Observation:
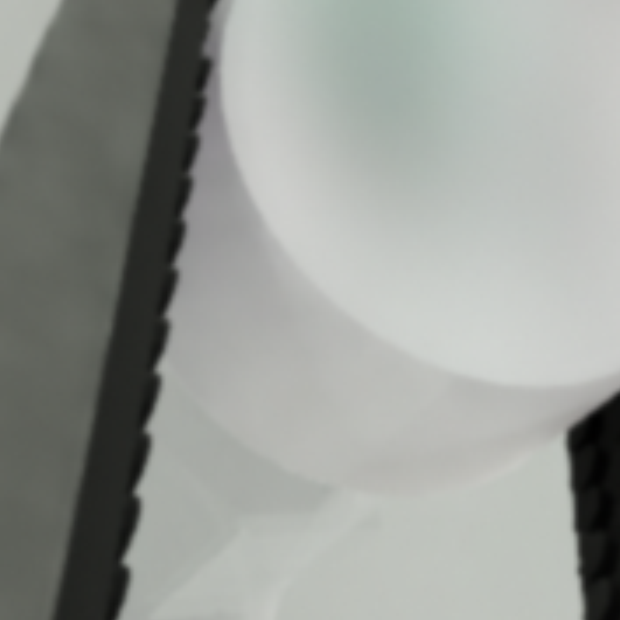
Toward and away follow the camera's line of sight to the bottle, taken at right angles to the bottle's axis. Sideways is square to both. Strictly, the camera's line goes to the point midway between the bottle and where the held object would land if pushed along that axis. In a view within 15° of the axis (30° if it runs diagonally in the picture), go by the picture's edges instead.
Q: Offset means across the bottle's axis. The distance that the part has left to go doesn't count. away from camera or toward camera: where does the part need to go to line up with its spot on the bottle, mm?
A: toward camera, 1.7 mm
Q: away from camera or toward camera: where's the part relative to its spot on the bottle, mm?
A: away from camera, 1.7 mm
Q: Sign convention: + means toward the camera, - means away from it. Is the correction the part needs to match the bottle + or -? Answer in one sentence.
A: The correction is +.
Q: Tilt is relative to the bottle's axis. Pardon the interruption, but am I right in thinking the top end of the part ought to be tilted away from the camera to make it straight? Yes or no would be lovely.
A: Yes
